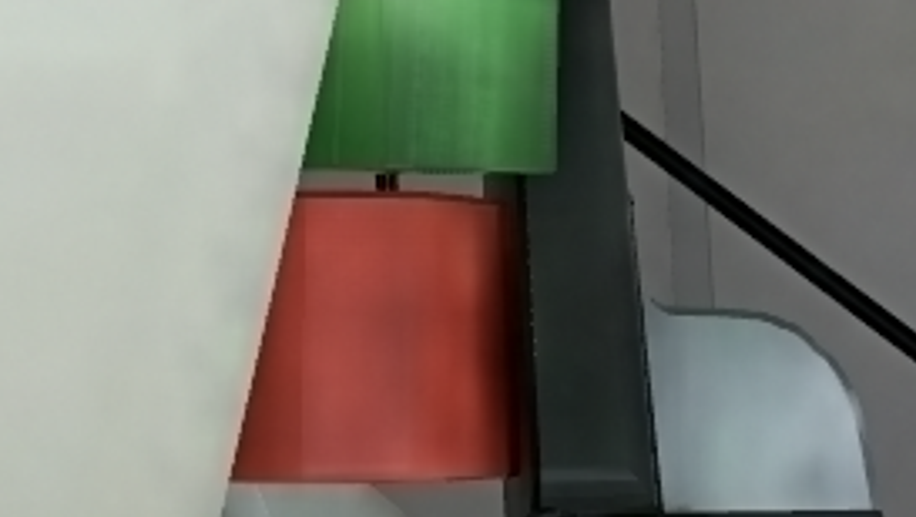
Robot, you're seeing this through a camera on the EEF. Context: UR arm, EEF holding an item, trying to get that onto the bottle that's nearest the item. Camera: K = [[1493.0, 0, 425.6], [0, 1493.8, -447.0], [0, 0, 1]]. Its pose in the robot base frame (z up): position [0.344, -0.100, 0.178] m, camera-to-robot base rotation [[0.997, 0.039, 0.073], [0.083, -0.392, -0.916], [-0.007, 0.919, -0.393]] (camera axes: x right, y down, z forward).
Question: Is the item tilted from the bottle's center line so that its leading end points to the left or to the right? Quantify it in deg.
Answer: left, 1°
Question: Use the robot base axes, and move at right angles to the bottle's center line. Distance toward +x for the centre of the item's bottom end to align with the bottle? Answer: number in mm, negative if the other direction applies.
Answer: 2.3
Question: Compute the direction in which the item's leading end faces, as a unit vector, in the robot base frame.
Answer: [0.00, -0.11, -0.99]
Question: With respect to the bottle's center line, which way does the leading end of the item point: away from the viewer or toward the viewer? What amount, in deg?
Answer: away, 6°
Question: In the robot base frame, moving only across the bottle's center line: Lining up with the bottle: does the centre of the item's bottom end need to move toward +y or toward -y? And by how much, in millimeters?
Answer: Unclear from this view: probably between 4.0 mm +y and 18.0 mm +y. I'd look again from closer, or from another side.
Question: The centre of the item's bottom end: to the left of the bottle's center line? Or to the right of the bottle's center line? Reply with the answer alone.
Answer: left
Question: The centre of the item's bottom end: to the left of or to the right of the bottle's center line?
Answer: left
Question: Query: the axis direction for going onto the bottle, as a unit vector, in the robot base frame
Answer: [0.00, 0.00, -1.00]
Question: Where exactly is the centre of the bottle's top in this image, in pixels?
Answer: x=385, y=172
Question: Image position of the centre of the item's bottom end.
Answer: x=341, y=211
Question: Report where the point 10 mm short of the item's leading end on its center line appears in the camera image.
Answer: x=337, y=390
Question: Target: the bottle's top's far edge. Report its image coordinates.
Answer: x=383, y=174
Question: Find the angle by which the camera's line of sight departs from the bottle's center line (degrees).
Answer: 89°
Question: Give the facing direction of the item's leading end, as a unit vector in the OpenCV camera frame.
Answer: [-0.01, -0.87, 0.49]
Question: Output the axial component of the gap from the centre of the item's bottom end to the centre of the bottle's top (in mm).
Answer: 2.2 mm
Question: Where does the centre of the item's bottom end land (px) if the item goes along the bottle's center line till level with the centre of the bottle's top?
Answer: x=342, y=173
